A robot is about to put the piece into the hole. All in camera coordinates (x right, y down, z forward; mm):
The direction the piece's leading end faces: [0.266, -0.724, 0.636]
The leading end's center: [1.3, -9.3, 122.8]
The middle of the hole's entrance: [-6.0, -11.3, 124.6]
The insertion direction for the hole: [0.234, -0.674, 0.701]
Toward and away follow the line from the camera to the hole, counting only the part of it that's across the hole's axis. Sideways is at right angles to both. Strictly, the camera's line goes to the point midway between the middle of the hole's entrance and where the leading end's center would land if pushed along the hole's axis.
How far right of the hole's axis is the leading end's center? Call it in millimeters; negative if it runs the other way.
7
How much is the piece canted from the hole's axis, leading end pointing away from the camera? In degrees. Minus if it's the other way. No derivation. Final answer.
-5.0
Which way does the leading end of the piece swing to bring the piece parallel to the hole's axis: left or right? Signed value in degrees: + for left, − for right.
0.5
